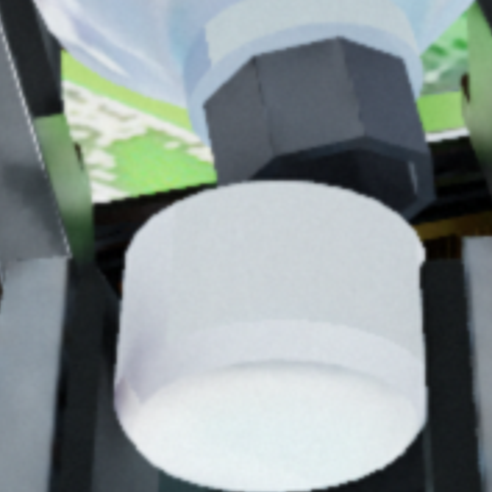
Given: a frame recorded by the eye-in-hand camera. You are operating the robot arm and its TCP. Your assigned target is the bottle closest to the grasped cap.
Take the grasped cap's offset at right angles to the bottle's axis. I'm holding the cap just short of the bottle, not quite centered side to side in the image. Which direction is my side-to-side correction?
Rightward.

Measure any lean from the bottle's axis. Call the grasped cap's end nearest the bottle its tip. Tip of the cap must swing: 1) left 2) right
1

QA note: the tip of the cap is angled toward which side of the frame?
Right

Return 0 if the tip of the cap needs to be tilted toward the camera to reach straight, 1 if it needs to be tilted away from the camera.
0

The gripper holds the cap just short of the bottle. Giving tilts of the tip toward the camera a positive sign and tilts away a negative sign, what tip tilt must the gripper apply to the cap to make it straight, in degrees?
+5.8°
